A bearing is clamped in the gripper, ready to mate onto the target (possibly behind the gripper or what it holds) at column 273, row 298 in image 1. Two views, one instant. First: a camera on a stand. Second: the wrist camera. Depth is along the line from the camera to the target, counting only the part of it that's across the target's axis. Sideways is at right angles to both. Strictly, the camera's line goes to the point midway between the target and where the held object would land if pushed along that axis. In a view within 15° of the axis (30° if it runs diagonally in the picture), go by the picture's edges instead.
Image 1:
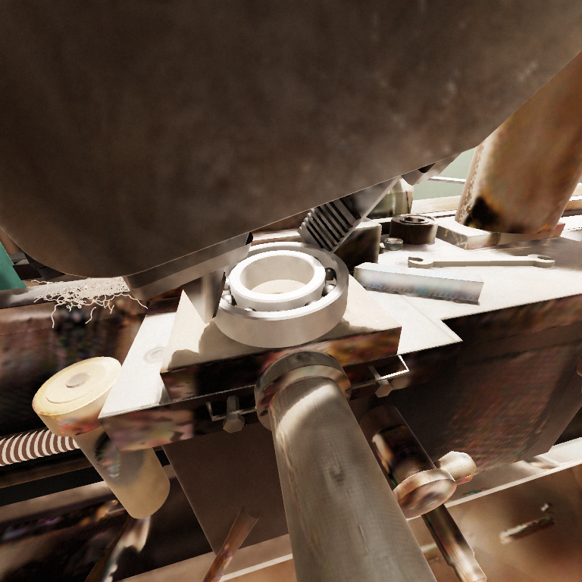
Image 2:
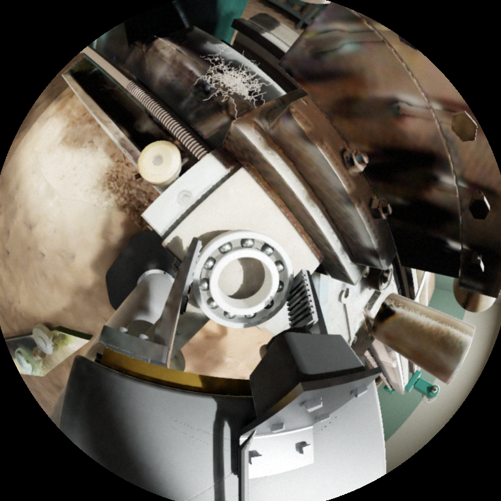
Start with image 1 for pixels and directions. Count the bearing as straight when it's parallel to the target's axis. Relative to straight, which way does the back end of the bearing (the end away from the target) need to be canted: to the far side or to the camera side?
Far side
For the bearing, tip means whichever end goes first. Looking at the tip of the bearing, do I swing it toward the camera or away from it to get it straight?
Toward
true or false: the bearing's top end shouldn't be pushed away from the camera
false
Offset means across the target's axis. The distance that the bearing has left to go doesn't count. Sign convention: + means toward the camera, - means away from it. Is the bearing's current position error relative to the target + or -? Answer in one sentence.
The error is +.
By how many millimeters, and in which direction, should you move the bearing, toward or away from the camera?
22.7 mm away from the camera
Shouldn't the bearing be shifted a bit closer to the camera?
No
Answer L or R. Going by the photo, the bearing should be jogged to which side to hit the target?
L
